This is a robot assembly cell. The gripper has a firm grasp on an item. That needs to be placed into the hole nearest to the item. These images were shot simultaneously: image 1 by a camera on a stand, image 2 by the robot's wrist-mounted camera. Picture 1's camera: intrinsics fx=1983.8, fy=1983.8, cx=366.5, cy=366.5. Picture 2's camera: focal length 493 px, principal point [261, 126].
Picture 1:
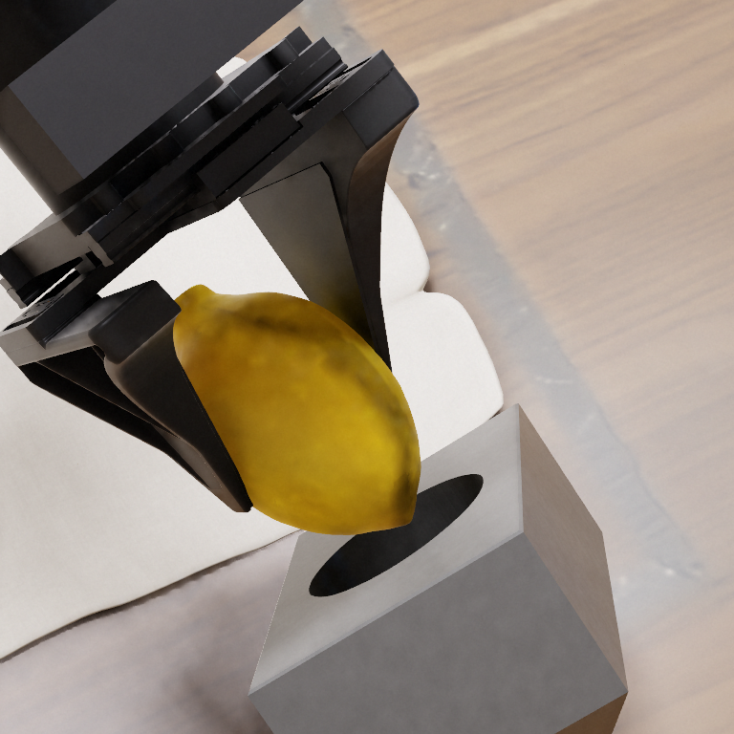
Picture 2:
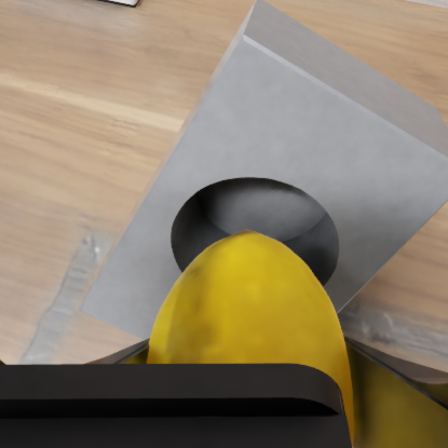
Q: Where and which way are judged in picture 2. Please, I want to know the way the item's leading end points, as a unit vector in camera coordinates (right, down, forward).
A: [-0.02, -0.76, 0.64]

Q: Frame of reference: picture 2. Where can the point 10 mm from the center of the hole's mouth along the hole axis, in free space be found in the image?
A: [251, 267]

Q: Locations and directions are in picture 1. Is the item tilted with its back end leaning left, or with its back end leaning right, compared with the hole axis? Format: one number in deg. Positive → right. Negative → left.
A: -12

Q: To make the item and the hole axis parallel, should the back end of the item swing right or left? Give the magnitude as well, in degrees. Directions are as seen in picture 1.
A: Right, 12 degrees

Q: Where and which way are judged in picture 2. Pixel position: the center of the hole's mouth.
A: [254, 248]

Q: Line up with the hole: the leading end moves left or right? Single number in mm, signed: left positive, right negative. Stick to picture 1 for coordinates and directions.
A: 6

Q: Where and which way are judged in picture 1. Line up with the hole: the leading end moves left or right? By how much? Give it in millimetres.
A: Left, 6 mm

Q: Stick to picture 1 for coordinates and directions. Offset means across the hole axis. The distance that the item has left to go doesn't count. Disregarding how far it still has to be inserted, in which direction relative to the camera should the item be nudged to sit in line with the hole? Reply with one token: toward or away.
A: away

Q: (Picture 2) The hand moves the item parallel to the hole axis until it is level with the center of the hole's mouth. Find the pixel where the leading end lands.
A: [247, 225]

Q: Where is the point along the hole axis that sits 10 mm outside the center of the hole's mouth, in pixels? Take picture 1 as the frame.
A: [376, 506]

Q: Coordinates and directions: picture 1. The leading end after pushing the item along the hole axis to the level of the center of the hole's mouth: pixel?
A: [415, 529]

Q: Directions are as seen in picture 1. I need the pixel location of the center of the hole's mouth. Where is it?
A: [395, 534]

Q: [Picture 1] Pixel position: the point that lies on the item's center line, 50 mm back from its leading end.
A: [288, 404]

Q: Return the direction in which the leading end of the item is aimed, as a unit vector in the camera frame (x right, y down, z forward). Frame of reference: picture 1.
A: [0.71, 0.68, -0.19]

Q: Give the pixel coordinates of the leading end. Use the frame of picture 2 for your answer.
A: [246, 230]

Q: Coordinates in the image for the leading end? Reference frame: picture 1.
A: [410, 522]

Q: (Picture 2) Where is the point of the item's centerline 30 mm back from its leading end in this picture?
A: [246, 318]

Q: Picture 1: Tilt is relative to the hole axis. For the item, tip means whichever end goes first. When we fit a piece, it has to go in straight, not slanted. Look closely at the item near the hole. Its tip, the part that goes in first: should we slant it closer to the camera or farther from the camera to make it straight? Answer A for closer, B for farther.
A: B

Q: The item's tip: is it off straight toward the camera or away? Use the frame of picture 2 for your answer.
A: Toward, by 23°.

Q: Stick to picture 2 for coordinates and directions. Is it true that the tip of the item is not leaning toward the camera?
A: No
